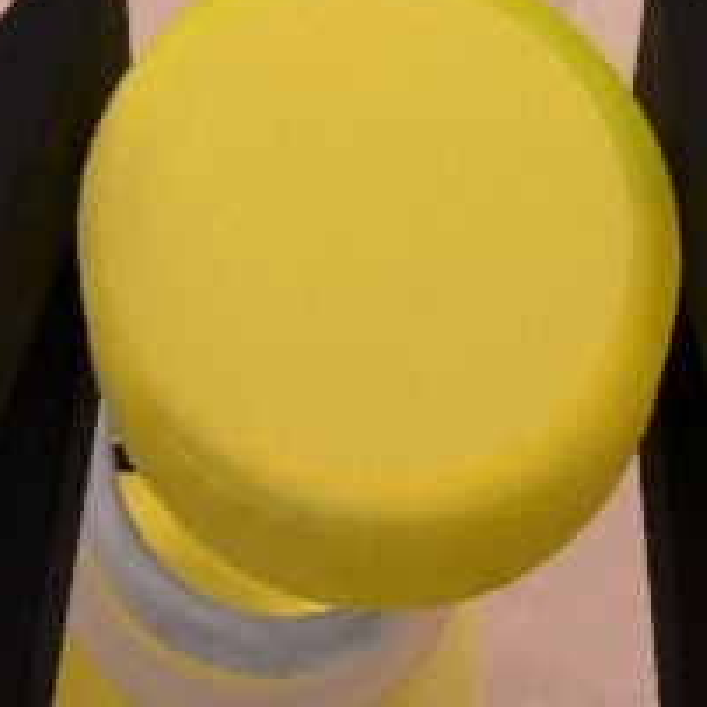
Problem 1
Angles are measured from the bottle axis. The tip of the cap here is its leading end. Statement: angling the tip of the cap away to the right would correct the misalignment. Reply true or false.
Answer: false
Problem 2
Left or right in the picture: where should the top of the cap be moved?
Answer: Right
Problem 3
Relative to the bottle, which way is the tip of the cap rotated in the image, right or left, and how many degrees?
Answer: Right, 6.9 degrees
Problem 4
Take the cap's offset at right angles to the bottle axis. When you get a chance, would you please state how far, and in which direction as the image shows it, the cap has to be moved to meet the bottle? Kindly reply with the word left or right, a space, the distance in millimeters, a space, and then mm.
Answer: left 2.7 mm
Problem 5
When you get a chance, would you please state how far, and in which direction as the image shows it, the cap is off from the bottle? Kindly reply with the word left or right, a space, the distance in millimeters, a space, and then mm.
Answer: right 2.7 mm
